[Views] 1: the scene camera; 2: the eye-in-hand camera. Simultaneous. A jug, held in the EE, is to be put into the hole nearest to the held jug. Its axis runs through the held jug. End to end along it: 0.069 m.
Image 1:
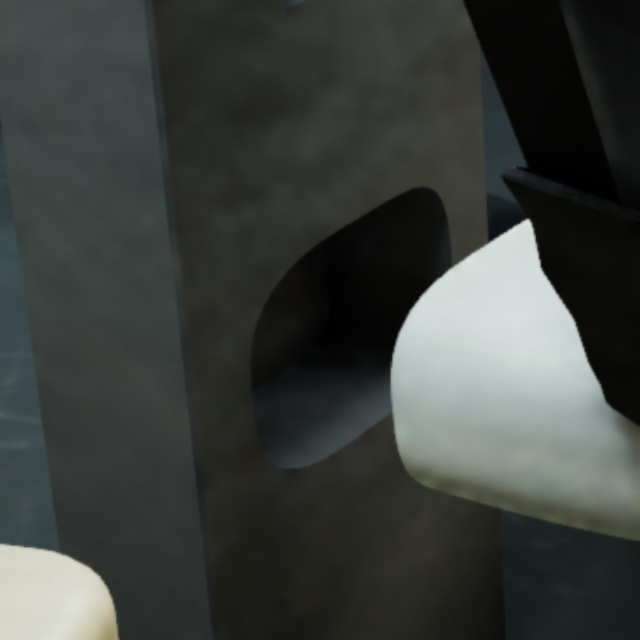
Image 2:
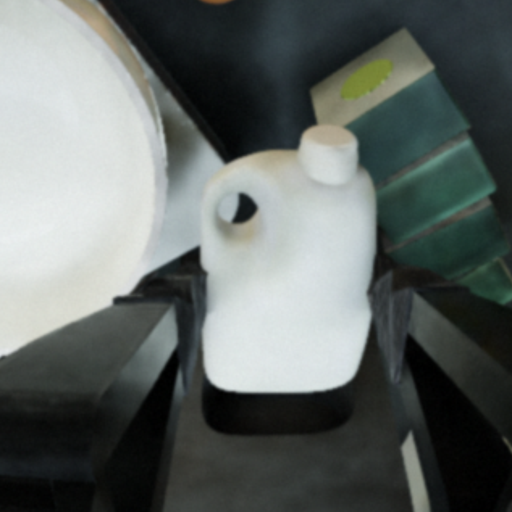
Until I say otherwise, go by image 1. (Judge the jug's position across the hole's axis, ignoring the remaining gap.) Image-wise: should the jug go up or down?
Down
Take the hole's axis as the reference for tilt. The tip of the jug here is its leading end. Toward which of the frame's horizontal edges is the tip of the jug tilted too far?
Toward the bottom edge
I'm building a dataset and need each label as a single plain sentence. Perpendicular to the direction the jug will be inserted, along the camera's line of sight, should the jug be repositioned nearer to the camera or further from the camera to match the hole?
It should be repositioned further from the camera.
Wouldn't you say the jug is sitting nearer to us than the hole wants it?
Yes
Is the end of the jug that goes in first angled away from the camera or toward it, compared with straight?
away
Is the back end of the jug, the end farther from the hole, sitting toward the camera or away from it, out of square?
Toward the camera
